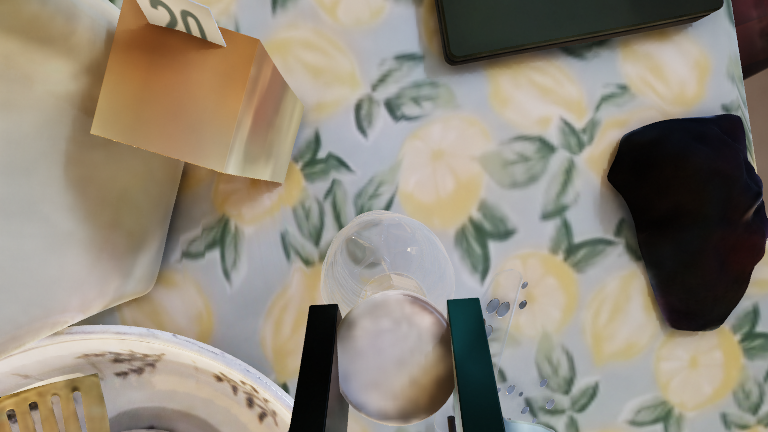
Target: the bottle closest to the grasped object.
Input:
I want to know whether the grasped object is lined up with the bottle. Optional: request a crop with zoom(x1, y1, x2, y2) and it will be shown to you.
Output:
zoom(280, 222, 490, 432)
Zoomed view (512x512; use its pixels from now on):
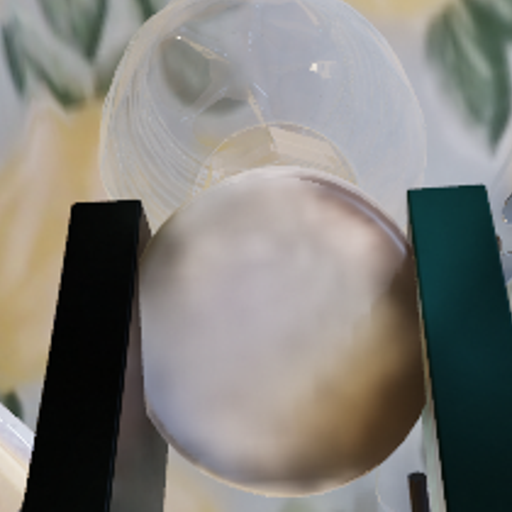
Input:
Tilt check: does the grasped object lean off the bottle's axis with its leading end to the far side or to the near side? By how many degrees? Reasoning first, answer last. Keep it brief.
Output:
If it were straight, the grasped object would be seen about 21° from end-on
It's seen about 11° from end-on
Its tail end leans 21 - 11 = 10° to the near side, so its leading end points to the far side
Answer: Far side, 10 degrees
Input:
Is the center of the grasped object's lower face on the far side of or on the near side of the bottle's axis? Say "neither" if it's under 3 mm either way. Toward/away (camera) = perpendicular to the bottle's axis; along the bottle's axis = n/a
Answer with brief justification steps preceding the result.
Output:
Leading end at (287, 304), bottle at (282, 227)
Gap along the axis ≈ 29.2 mm
Pushed straight on, it lands at (270, 224)
Its miss has a component of 5.9 px to the near side
Scale that way ≈ 7.49 px/mm
Offset = 5.9 / 7.49 = 0.8 mm
Answer: neither
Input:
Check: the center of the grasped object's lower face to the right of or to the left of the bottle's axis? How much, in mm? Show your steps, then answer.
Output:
Leading end at (287, 304), bottle at (282, 227)
Gap along the axis ≈ 29.2 mm
Pushed straight on, it lands at (270, 224)
Its miss has a component of 11.3 px left
Scale that way ≈ 7.6 px/mm
Offset = 11.3 / 7.6 = 1.5 mm
Answer: Left, 1.5 mm
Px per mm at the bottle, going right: 7.6
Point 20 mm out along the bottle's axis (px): (295, 278)
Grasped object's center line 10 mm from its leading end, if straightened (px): (296, 344)
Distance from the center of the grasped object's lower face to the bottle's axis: 1.7 mm
